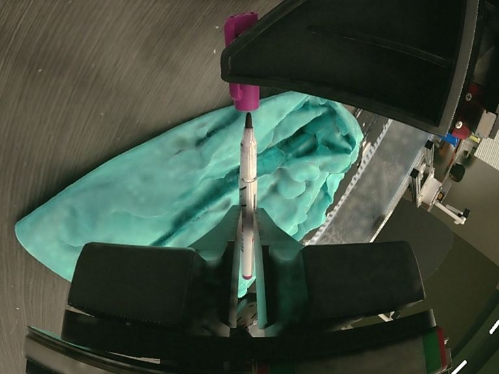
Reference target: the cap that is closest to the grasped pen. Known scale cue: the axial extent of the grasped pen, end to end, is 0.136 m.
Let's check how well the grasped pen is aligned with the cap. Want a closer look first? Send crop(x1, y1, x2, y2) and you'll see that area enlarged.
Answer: crop(210, 70, 310, 170)
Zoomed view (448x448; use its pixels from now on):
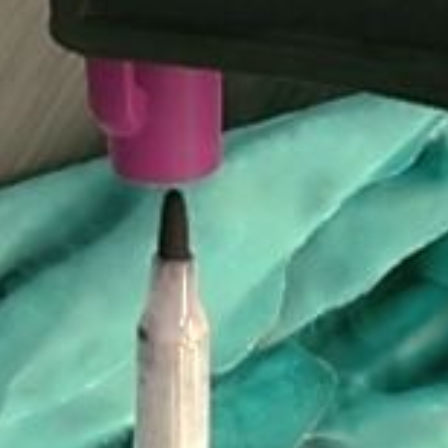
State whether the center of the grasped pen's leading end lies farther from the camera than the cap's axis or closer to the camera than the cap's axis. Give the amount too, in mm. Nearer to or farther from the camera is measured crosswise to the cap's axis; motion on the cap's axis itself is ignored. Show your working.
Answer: Leading end at (174, 188), cap at (166, 166)
Gap along the axis ≈ 3.5 mm
Pushed straight in, it lands at (172, 157)
Its miss has a component of 9.3 px farther from the camera
Scale that way ≈ 3.28 px/mm
Offset = 9.3 / 3.28 = 2.8 mm
Answer: Farther, 2.8 mm
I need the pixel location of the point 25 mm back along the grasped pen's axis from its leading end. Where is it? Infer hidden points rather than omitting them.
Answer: (171, 397)
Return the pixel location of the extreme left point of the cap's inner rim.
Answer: (119, 169)
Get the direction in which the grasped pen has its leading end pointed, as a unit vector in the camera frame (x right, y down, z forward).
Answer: [0.01, -0.79, -0.62]
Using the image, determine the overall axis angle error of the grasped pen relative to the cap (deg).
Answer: 3°
